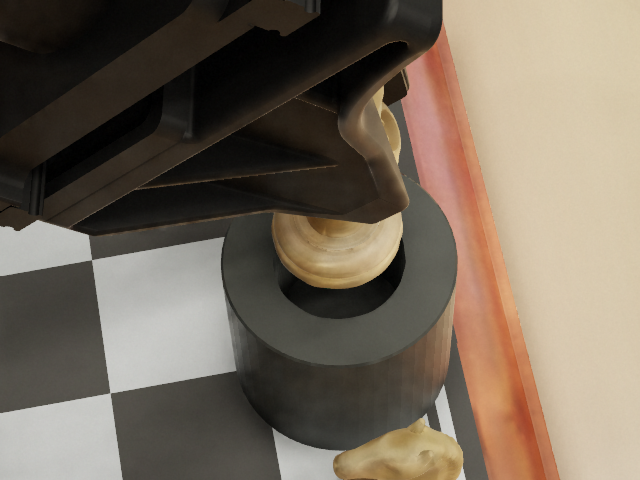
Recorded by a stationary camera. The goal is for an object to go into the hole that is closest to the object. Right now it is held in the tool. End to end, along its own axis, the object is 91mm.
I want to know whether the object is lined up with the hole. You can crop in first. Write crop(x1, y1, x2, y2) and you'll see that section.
crop(190, 120, 450, 380)
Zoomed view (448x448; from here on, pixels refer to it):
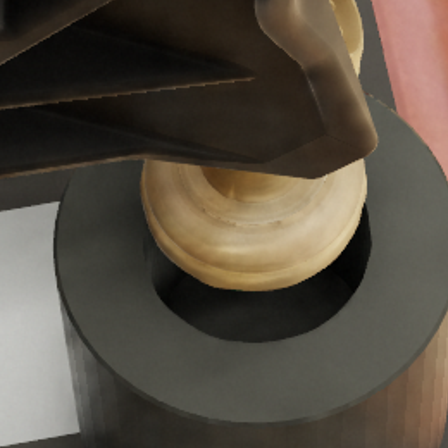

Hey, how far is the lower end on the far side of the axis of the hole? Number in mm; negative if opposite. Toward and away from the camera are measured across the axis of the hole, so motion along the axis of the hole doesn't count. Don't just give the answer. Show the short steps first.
Lower end at (253, 190), hole at (256, 239)
Gap along the axis ≈ 11.4 mm
Pushed straight in, it lands at (254, 229)
Its miss has a component of 10.2 px farther from the camera
Scale that way ≈ 6.47 px/mm
Offset = 10.2 / 6.47 = 1.6 mm
Final answer: +1.6

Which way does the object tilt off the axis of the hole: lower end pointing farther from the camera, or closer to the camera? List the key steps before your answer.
Lower end at (253, 190)
10 mm back along its center line: (253, 160)
If it were straight, that would be at (252, 154)
The difference has a component of 5.7 px closer to the camera
At about 6.67 px/mm, that's 5.7 / 6.67 = 0.9 mm
Its tail end leans asin(0.9 / 10) = 5° that way, so its lower end points farther from the camera
Final answer: farther
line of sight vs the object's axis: 23 degrees
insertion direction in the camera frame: [0.02, 0.46, 0.89]
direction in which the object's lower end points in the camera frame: [0.00, 0.39, 0.92]
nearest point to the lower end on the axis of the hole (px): (255, 200)
